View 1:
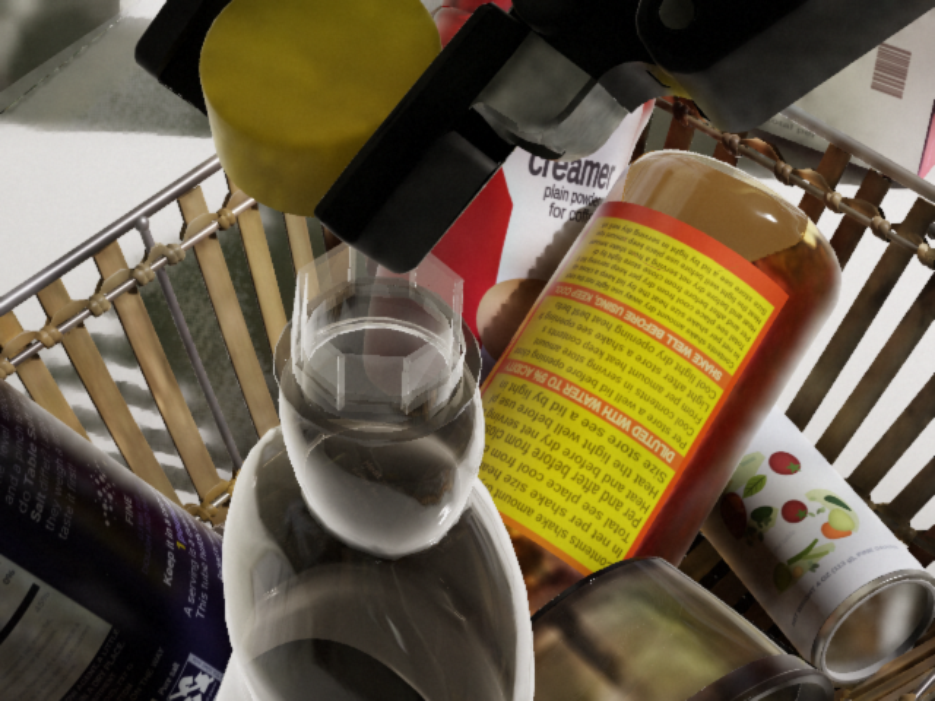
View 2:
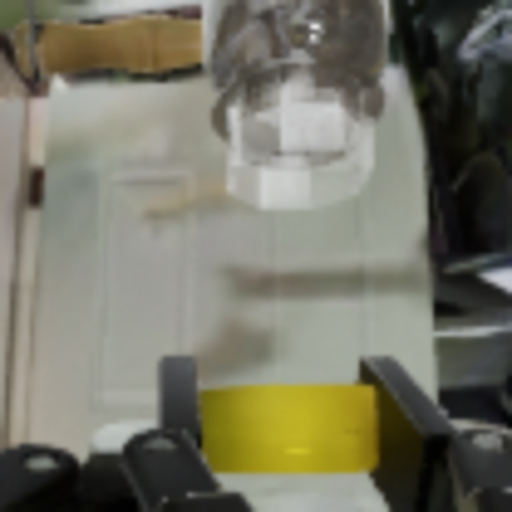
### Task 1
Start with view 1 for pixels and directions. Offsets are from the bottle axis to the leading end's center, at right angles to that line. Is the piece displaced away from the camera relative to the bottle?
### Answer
No
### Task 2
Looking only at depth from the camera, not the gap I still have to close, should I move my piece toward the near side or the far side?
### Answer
Toward the far side.
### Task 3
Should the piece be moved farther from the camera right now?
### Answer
Yes
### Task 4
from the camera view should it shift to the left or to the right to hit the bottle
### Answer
to the right
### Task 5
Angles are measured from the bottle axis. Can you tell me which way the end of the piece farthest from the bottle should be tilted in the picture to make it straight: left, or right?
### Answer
Right
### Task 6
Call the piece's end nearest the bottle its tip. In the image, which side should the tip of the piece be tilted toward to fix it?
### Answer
Left
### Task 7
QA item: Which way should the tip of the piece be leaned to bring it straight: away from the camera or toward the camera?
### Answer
The tip should be leaned 8° toward the camera.
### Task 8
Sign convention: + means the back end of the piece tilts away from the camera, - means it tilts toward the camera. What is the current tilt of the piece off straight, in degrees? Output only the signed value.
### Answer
-8
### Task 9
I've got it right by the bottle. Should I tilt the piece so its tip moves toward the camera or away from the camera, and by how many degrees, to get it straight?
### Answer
Tip toward the camera, 8°
